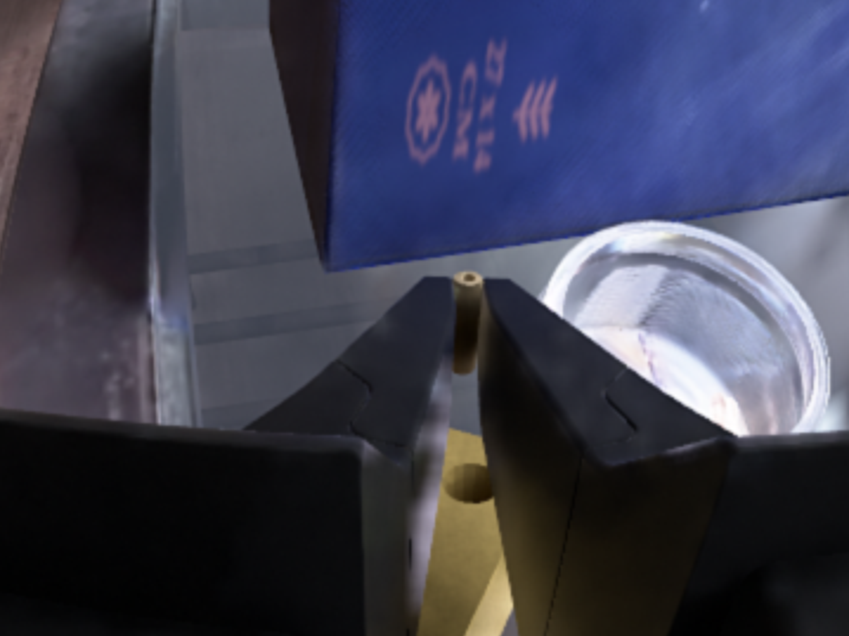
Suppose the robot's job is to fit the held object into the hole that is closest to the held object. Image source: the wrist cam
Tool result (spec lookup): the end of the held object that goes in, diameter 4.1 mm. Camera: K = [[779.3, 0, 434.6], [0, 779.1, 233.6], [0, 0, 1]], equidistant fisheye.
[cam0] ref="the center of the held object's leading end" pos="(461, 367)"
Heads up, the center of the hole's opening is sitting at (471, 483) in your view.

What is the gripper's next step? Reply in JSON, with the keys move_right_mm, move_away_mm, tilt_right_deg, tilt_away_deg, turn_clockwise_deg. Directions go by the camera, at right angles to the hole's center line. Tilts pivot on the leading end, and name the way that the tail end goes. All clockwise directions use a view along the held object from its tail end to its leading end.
{"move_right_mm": 2.5, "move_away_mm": -5.7, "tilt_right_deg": -1, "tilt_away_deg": 1, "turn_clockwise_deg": 0}

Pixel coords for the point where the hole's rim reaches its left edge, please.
(442, 481)

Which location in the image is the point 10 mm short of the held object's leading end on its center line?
(465, 311)

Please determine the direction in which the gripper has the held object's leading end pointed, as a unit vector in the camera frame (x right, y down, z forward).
[-0.04, 0.89, 0.46]

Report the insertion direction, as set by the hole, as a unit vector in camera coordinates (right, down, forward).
[-0.02, 0.90, 0.45]

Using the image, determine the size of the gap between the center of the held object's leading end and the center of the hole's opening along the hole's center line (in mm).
18.2

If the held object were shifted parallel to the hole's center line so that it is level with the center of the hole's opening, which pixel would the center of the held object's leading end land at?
(457, 457)
